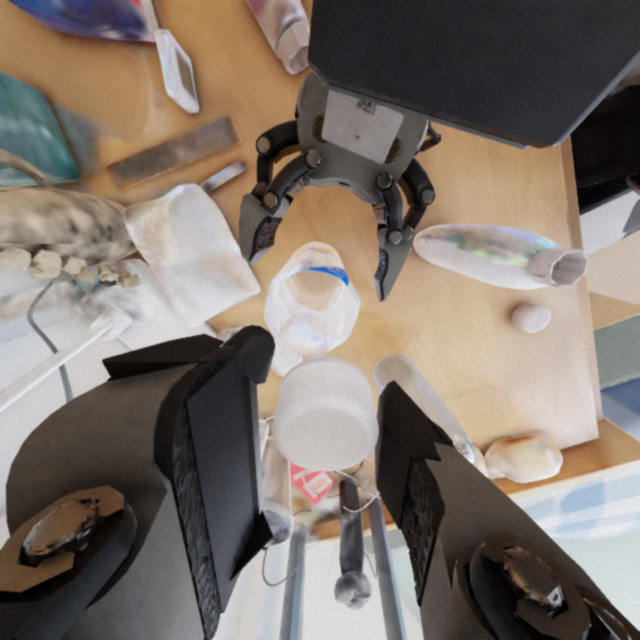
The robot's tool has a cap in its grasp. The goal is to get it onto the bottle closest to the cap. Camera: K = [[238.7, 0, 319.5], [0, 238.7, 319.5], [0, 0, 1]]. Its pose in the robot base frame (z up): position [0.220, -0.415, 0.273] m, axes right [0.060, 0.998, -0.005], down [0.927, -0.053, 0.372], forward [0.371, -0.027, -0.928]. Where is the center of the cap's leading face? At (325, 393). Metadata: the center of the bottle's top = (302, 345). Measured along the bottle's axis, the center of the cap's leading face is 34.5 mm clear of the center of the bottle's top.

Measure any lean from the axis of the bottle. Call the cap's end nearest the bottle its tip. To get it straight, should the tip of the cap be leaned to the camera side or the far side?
Lean it 4° to the far side.
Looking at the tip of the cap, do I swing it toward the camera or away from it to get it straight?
Away
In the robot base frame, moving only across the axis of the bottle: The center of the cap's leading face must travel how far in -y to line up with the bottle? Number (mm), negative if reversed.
10
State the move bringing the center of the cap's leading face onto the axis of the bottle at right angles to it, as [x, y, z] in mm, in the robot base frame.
[-0.4, -9.7, 0.0]
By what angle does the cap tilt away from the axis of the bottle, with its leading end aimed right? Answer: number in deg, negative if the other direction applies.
0
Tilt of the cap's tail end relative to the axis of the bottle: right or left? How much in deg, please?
0°
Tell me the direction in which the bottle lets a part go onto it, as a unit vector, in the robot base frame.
[0.00, 0.00, -1.00]
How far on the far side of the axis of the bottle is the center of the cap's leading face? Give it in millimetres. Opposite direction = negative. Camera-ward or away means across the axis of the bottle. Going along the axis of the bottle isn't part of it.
-1
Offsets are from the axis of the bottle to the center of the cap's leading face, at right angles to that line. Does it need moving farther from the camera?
Yes.
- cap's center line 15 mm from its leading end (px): (325, 433)
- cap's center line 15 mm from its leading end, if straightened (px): (325, 430)
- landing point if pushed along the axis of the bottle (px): (323, 344)
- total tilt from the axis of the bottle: 4°
